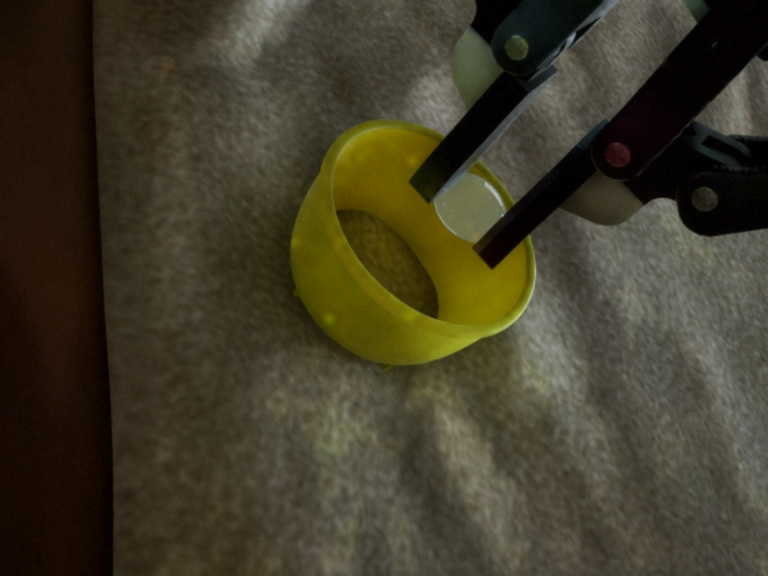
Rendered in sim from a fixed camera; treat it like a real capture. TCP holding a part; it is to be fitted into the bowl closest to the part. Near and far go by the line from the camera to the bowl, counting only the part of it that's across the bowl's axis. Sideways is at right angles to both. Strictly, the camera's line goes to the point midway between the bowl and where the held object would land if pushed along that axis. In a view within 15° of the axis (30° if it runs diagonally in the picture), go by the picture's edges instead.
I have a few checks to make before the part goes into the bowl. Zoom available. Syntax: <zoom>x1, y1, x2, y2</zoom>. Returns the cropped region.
<zoom>240, 0, 700, 460</zoom>
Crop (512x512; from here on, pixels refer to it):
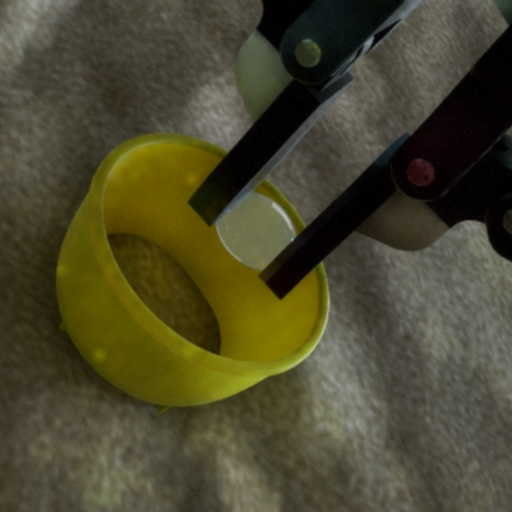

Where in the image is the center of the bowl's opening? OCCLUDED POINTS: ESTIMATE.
(217, 246)

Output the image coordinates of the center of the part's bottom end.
(248, 238)

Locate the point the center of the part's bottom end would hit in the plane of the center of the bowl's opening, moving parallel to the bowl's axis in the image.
(241, 244)

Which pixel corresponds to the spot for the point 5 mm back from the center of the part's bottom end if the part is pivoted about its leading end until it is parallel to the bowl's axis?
(261, 225)

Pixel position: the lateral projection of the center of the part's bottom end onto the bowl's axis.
(223, 240)

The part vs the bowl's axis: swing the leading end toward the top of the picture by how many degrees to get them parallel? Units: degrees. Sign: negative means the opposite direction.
2

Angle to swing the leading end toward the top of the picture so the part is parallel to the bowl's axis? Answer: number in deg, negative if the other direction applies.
2

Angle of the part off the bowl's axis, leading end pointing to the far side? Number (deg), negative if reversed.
2

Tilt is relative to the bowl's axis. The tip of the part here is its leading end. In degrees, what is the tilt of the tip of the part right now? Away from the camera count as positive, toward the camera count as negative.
+2°

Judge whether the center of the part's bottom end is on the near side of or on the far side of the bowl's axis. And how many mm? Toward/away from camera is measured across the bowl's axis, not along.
Far side, 6 mm

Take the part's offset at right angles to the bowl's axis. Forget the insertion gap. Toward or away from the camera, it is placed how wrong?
Too far away from the camera
